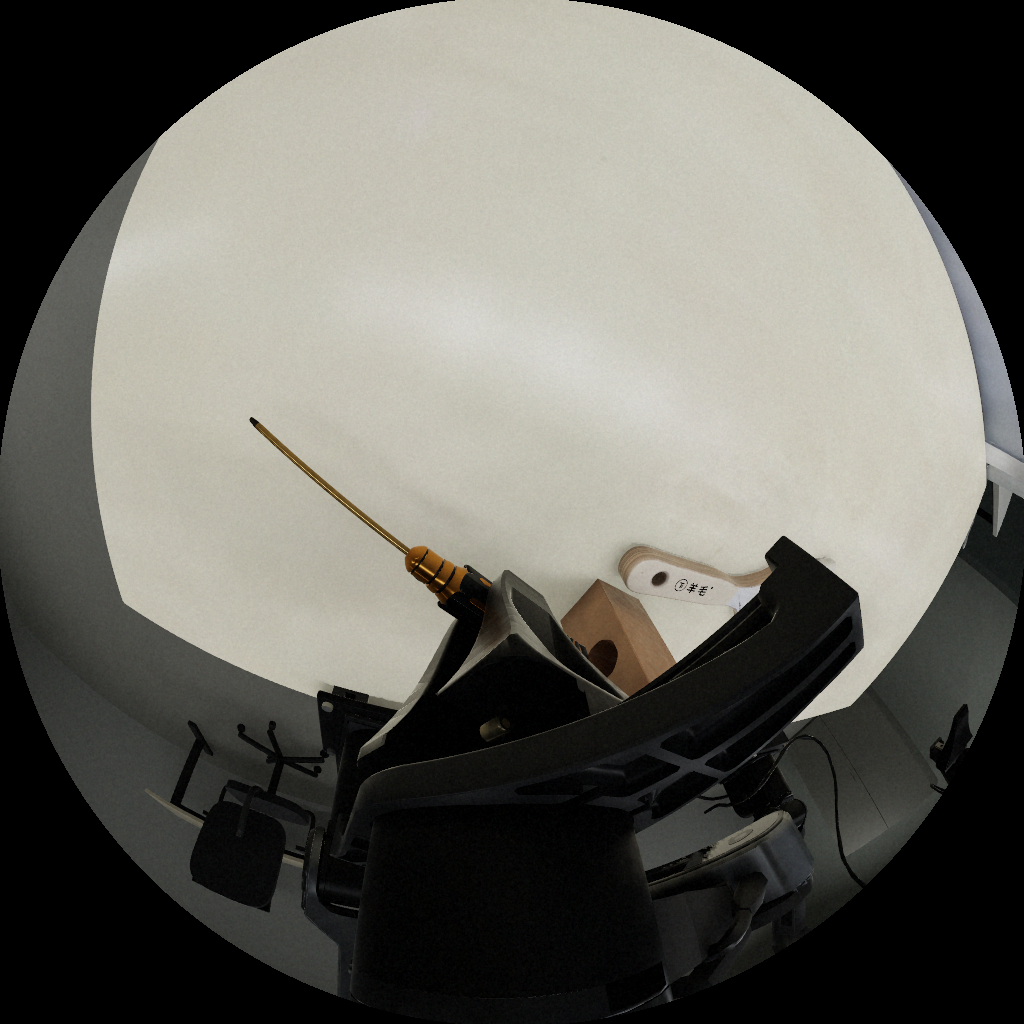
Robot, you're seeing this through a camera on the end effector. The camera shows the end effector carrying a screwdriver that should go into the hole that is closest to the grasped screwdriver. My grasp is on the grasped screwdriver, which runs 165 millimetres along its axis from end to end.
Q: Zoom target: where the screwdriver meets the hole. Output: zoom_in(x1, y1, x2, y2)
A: zoom_in(390, 510, 750, 870)
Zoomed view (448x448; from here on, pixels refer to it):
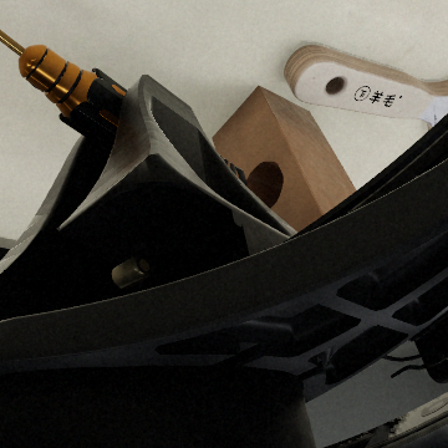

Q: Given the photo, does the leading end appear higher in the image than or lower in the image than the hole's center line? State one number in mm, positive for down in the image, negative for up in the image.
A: 6.3

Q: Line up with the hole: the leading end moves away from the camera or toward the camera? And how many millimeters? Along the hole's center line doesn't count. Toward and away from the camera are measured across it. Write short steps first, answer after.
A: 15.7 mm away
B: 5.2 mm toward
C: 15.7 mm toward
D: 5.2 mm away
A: Leading end at (227, 192), hole at (262, 187)
Gap along the axis ≈ 28.6 mm
Pushed straight in, it lands at (281, 209)
Its miss has a component of 25.7 px toward the camera
Scale that way ≈ 1.64 px/mm
Offset = 25.7 / 1.64 = 15.7 mm
Answer: A

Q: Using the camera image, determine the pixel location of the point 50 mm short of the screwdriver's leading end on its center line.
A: (118, 121)

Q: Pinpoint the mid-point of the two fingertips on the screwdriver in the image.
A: (136, 126)

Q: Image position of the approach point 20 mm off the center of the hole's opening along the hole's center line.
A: (227, 175)
